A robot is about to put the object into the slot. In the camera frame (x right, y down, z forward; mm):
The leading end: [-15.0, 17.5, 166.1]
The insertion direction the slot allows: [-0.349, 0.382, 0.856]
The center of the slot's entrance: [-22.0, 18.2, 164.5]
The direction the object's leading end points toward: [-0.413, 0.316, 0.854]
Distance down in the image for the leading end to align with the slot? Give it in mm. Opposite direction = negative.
1

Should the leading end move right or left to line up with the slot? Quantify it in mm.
left, 7 mm

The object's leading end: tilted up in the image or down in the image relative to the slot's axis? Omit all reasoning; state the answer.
up

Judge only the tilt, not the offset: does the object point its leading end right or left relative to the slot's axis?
left
